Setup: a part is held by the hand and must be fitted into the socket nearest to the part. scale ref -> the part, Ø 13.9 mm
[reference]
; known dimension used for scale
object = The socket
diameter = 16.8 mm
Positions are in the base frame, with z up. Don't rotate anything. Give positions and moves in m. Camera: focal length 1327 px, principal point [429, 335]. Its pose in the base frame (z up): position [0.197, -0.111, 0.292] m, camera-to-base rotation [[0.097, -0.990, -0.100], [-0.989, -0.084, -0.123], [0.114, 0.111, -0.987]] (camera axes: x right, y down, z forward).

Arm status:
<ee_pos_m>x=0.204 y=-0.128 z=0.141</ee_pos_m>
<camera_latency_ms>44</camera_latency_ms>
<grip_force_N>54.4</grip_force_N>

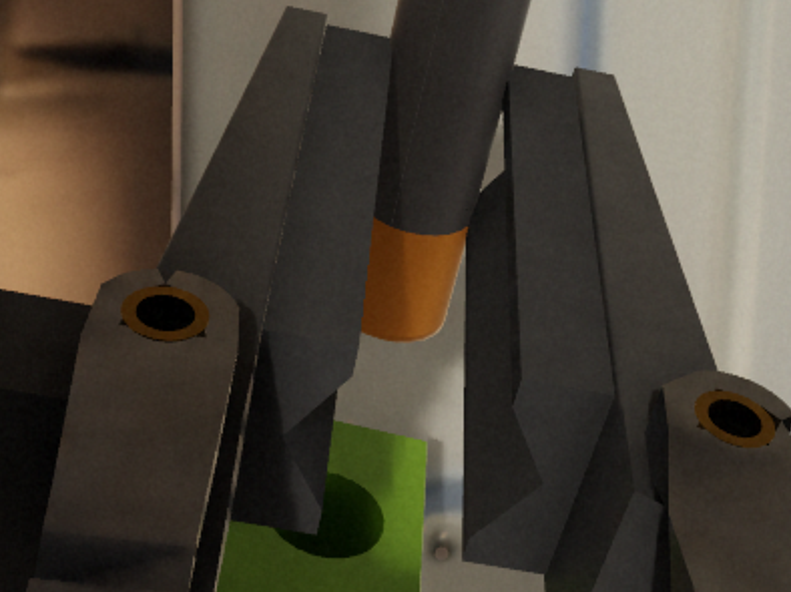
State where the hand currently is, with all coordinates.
x=0.204 y=-0.128 z=0.141

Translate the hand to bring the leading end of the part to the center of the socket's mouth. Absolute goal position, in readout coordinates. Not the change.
x=0.175 y=-0.123 z=0.126
